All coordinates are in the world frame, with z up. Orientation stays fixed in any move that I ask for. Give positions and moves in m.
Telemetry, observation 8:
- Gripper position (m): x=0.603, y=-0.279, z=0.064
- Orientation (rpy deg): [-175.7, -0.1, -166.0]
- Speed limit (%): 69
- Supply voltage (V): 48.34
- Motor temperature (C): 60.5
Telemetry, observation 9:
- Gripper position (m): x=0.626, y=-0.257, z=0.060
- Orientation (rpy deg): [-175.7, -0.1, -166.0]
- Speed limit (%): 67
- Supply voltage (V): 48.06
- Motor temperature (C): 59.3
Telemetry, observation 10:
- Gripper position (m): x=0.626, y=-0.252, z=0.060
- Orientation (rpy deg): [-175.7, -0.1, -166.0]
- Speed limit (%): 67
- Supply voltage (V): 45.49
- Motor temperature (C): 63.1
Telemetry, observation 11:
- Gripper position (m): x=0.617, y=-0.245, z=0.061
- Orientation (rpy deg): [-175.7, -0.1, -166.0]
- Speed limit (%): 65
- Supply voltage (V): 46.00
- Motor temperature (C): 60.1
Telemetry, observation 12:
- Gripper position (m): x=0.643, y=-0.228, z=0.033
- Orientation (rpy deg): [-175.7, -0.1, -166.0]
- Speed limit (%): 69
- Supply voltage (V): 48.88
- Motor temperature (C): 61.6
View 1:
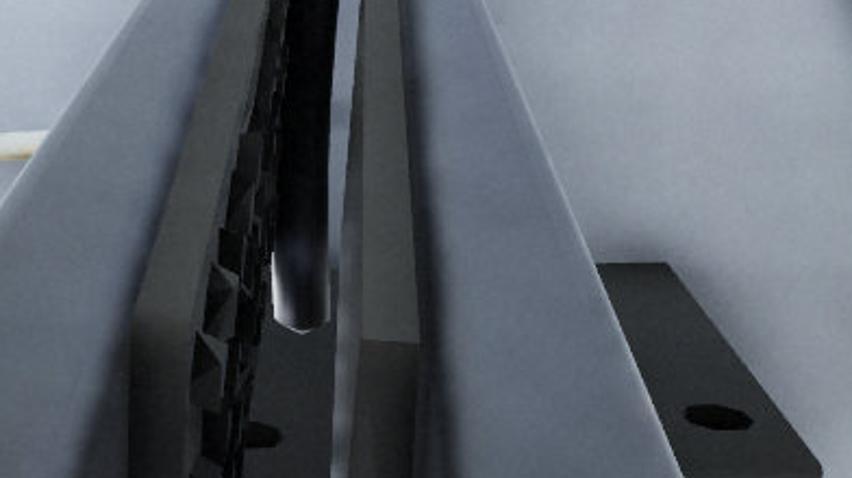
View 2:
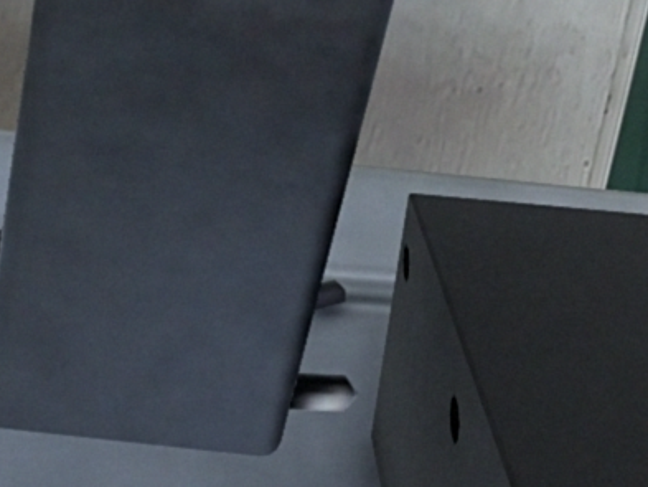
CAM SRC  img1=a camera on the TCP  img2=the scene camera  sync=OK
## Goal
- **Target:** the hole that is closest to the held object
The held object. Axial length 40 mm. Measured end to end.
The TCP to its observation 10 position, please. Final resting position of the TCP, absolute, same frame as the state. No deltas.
x=0.626, y=-0.252, z=0.060

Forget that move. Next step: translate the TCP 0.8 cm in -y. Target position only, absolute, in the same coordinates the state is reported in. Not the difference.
x=0.643, y=-0.236, z=0.033
